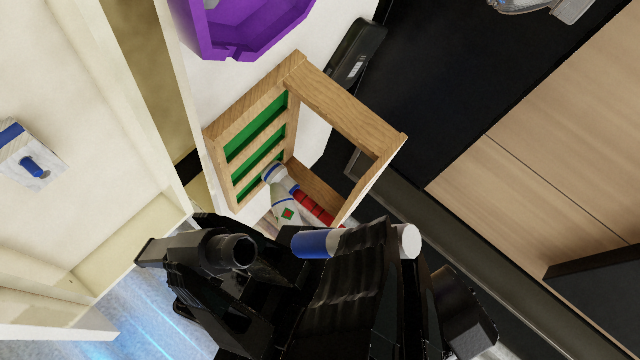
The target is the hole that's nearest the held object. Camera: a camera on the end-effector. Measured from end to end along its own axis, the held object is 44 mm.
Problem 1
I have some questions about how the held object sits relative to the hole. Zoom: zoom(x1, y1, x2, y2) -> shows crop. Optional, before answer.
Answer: zoom(180, 170, 350, 340)
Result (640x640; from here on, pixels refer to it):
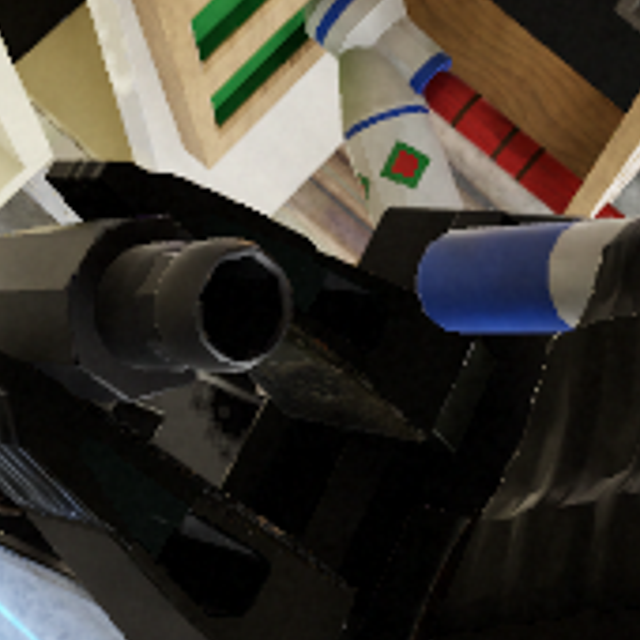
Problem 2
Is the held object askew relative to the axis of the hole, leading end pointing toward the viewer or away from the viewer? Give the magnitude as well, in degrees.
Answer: 1° away
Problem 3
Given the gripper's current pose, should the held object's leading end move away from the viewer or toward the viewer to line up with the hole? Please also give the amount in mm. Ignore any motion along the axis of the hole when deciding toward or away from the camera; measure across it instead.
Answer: 2.0 mm away
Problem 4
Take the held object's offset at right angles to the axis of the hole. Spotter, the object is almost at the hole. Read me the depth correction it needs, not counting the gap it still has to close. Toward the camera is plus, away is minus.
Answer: -2.0 mm
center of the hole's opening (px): (244, 304)
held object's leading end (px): (450, 281)
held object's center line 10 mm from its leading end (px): (527, 278)
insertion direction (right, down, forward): [-0.70, 0.14, 0.70]
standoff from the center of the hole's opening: 34.9 mm
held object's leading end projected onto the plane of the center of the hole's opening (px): (228, 289)
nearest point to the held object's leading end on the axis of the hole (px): (467, 299)
